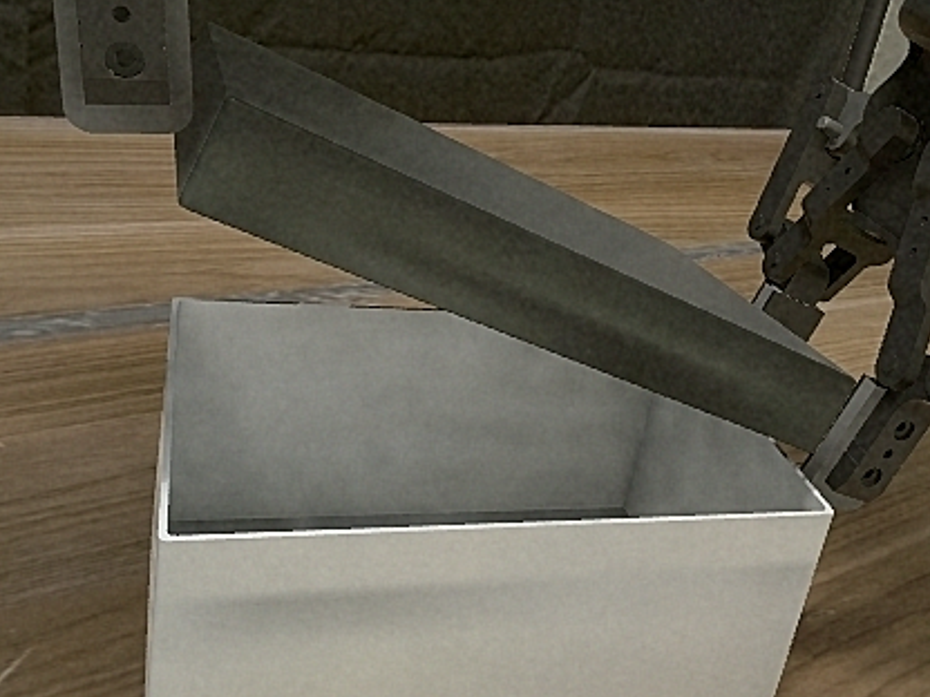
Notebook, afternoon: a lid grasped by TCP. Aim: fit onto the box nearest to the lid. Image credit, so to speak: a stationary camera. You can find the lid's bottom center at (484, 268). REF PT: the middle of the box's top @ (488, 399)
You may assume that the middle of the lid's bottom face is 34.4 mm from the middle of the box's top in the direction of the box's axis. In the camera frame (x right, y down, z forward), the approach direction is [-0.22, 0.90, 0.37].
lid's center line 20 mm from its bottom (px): (519, 201)
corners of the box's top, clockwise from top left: (170, 295), (675, 319), (838, 514), (157, 542)
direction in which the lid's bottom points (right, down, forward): [-0.47, 0.87, 0.13]
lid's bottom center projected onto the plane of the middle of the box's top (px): (463, 383)

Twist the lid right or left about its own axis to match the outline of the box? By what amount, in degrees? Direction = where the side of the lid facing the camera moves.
left, 1°

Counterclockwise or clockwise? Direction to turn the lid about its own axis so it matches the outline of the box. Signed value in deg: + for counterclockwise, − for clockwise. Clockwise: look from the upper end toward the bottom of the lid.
-1

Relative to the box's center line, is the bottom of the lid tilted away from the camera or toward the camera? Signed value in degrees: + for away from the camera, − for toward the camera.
-12

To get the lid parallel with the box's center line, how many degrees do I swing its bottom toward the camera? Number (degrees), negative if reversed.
-12

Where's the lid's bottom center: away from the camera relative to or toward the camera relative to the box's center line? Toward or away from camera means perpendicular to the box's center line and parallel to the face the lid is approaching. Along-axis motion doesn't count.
away

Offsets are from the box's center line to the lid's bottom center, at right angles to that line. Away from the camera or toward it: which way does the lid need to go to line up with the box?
toward

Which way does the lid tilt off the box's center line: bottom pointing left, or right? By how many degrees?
left, 17°

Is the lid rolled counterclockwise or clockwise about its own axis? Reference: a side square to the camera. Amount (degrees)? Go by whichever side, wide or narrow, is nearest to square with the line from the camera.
counterclockwise, 22°

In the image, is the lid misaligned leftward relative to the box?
Yes

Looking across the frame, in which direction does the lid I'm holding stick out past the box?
To the left.
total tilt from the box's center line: 20°
